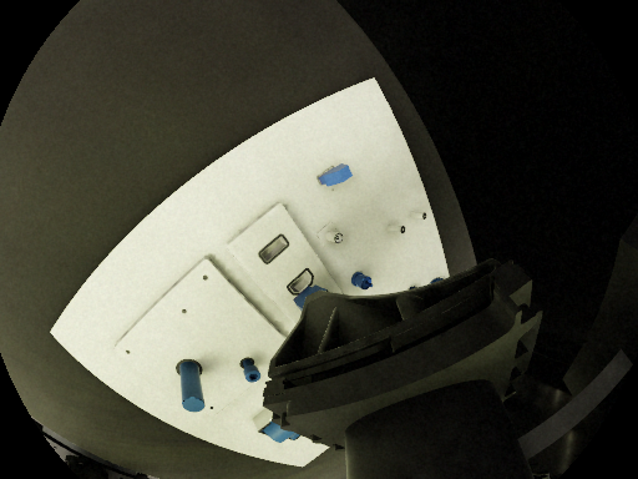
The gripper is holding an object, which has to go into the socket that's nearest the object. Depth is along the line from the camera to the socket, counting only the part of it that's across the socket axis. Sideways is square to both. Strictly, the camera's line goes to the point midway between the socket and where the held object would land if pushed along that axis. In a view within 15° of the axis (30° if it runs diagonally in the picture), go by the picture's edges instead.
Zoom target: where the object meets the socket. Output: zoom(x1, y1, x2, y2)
zoom(240, 210, 370, 340)
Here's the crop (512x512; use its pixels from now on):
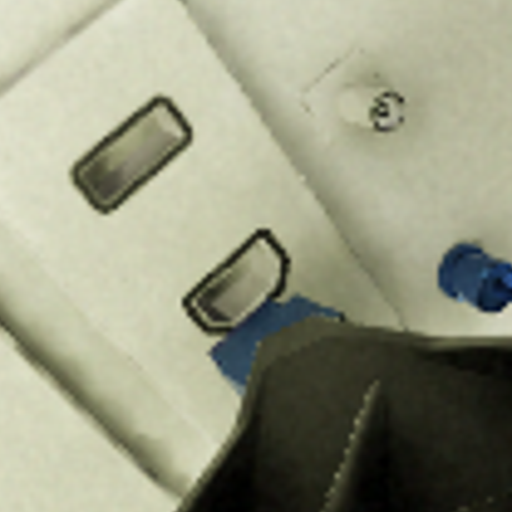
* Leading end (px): x=247, y=338
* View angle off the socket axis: 32°
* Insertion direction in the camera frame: [-0.50, -0.16, 0.85]
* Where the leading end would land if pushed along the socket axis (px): x=232, y=326
